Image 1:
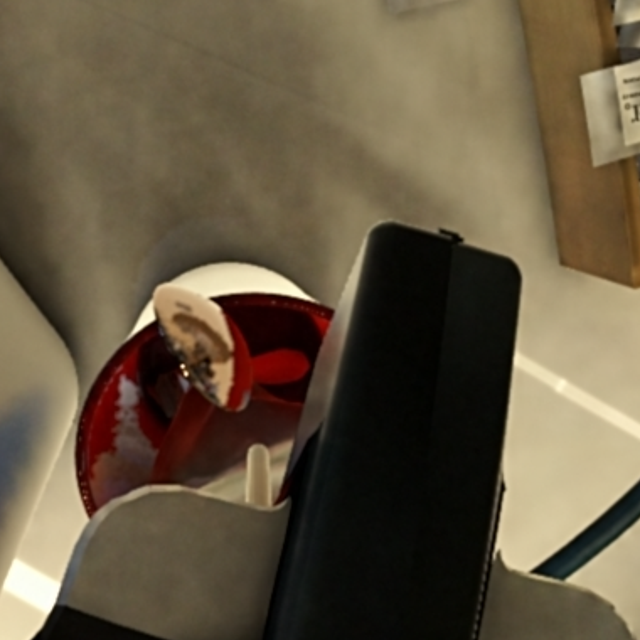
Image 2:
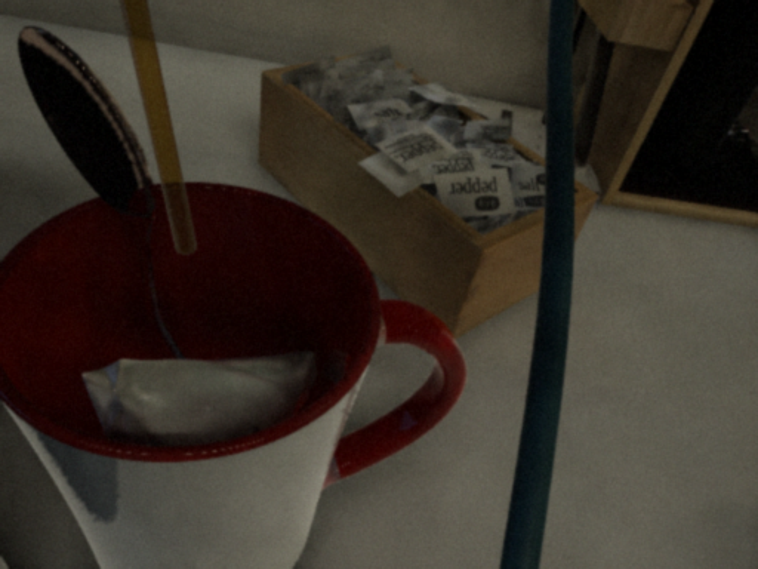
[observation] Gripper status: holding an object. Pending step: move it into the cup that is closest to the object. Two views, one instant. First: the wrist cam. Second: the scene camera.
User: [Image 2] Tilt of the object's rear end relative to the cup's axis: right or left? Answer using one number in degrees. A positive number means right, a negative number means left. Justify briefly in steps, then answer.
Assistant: Leading end at [186, 250]
30 mm back along its center line: [161, 130]
If it were straight, that would be at [179, 138]
The difference has a component of 17.7 px left
At about 5.17 px/mm, that's 17.7 / 5.17 = 3.4 mm
Its rear end leans asin(3.4 / 30) = 7° that way, so its leading end points right
So: -7
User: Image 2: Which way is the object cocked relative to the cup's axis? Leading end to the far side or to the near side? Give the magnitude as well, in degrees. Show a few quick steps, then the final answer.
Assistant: If it were straight, the object would be seen about 49° from end-on
It's seen about 56° from end-on
Its rear end leans 56 - 49 = 7° to the far side, so its leading end points to the near side
So: Near side, 7°
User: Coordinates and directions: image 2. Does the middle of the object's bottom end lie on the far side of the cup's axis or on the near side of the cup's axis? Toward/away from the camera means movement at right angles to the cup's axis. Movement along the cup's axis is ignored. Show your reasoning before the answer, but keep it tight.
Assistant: Image 2: leading end at [186, 250], cup at [195, 289]
Image 1: leading end at [258, 452], cup at [255, 466]
Let g be the gap along the axis, d the offset away from image 2's camera, and s the offset to the right in image 2
s ≈ -1.4 mm
In image 2 it looks 9.3 mm out along the axis: 0.71 g + 0.7 d = 9.3
In image 1 it looks -3.1 mm out along the axis: 0.37 g - 0.83 d + 0.4 s = -3.1
Solving: g = 7.0 mm, d = 6.2 mm
So: Far side
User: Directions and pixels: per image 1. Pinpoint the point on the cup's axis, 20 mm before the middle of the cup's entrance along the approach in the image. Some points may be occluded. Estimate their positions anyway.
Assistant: [262, 497]
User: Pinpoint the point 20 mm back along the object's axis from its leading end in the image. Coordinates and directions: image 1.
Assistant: [258, 471]
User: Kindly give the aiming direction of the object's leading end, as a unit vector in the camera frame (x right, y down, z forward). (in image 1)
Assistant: [-0.07, 0.20, 0.98]
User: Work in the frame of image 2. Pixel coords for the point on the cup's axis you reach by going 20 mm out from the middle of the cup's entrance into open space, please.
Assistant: [191, 223]
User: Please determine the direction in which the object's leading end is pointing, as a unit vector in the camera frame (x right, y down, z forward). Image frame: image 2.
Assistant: [-0.02, 0.78, 0.62]
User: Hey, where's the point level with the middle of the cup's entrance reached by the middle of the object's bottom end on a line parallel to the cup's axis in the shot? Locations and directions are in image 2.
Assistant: [188, 271]
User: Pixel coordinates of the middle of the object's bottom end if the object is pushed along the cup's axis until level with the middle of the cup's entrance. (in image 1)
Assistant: [256, 443]
